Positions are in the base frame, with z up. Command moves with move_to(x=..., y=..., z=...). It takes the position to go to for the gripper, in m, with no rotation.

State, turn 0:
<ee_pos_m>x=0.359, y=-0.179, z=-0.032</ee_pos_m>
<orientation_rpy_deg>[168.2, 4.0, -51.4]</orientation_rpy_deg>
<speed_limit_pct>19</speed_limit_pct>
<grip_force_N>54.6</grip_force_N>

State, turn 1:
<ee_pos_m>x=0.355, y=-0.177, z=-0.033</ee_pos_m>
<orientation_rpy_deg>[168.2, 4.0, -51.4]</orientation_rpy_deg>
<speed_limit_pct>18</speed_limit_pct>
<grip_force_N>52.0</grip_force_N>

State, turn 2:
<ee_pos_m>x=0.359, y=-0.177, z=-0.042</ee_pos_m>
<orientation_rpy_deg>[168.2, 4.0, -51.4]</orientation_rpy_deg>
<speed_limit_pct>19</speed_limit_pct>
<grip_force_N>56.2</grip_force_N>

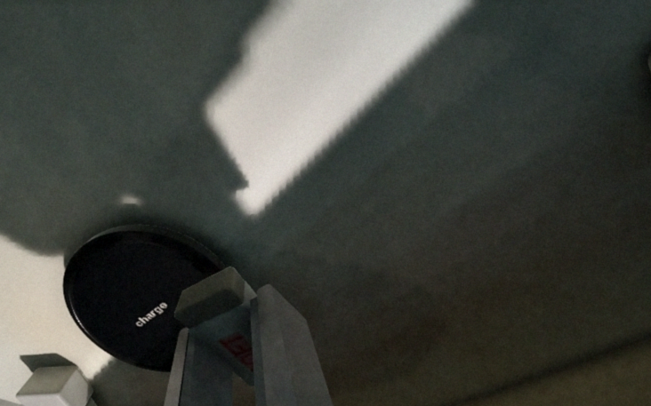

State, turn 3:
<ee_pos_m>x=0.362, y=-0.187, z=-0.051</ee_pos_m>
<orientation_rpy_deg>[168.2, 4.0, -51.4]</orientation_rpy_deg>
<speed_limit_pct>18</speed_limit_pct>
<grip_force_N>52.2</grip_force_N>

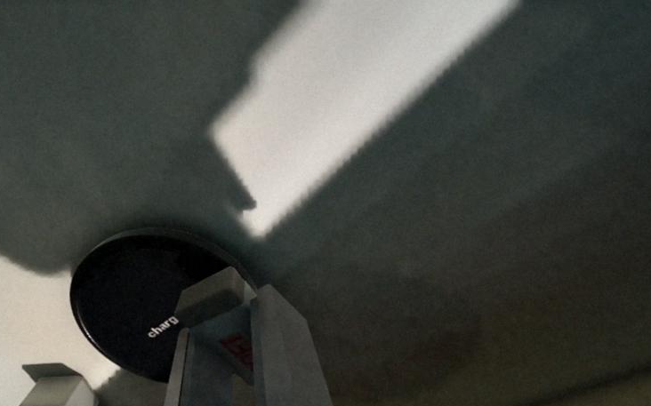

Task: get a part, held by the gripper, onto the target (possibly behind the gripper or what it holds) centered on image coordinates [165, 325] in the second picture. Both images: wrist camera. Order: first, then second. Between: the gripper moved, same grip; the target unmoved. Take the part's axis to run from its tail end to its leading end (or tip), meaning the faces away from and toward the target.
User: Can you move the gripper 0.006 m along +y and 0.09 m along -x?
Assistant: move_to(x=0.272, y=-0.181, z=-0.051)

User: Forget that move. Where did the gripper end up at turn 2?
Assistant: x=0.359, y=-0.177, z=-0.042

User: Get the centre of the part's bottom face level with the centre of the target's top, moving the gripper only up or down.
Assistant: move_to(x=0.362, y=-0.187, z=-0.071)
